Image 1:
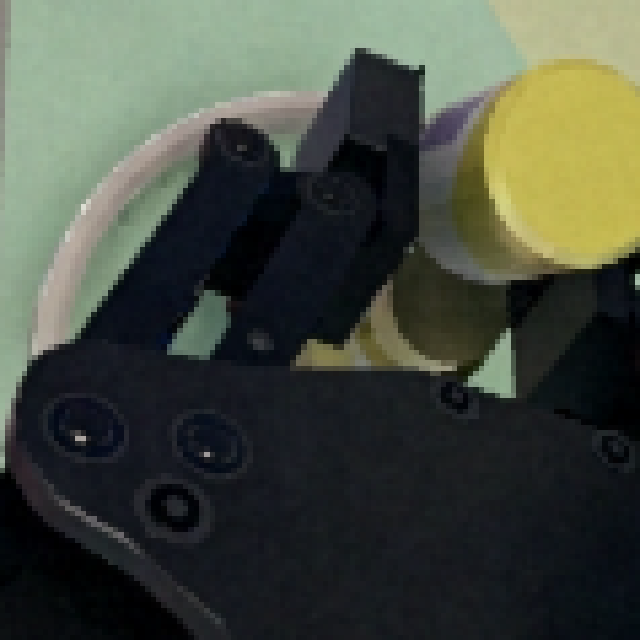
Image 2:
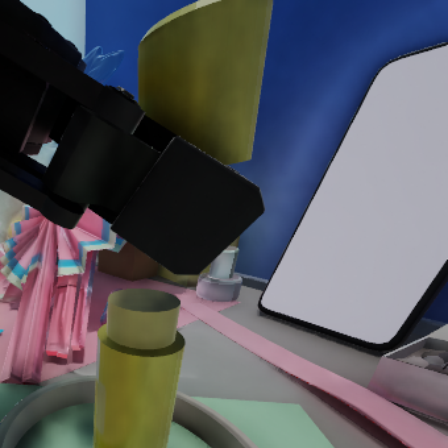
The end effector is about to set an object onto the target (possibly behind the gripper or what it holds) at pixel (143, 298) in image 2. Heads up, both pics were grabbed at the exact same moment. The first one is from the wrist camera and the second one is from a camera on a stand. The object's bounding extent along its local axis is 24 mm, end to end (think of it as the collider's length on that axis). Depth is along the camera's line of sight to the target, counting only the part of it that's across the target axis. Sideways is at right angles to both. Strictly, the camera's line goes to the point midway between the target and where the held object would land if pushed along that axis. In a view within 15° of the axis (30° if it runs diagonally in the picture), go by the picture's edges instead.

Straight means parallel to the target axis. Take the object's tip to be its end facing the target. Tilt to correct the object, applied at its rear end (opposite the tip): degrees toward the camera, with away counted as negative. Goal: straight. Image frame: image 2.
-4°
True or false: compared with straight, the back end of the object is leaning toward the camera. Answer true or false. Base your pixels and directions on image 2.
true
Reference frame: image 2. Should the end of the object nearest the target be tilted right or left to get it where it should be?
left
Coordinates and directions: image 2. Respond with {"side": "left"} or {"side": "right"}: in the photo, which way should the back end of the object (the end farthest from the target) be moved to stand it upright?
{"side": "right"}
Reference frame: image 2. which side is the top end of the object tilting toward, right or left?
left
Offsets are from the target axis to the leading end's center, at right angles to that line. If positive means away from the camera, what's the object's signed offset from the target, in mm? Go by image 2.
+6.7 mm
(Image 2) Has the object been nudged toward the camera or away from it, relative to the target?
Away from it
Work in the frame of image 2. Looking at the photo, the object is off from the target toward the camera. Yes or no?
No
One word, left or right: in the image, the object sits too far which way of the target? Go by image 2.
right
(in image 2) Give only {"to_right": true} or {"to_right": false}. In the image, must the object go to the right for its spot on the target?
{"to_right": false}
